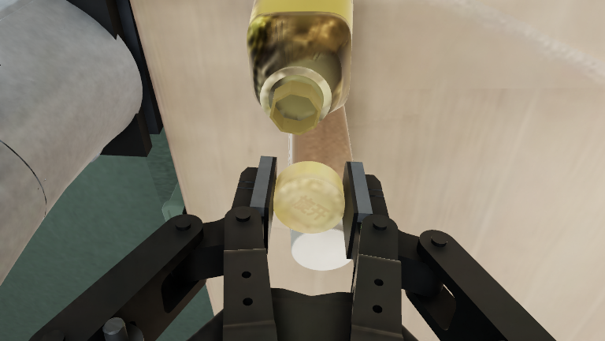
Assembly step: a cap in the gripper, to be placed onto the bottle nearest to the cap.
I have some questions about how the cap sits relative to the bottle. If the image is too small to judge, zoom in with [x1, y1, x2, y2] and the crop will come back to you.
[230, 70, 410, 250]
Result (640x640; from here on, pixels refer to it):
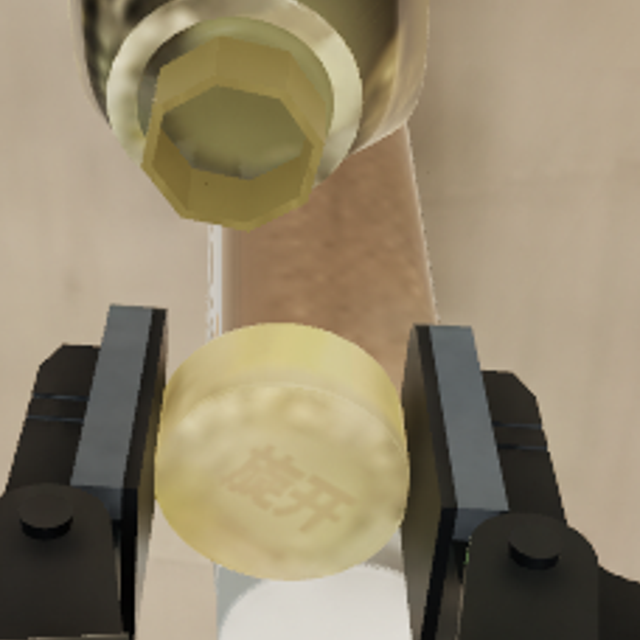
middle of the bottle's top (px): [232, 156]
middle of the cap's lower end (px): [279, 419]
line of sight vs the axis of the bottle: 33 degrees
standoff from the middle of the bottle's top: 36.0 mm
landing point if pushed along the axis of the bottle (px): [288, 244]
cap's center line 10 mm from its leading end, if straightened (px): [277, 477]
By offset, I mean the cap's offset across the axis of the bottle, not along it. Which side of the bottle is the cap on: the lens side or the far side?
the far side
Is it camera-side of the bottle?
No.
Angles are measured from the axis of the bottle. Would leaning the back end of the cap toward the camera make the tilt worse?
Yes
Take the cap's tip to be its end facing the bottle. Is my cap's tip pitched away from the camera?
Yes.
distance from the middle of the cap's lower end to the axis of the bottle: 16.2 mm
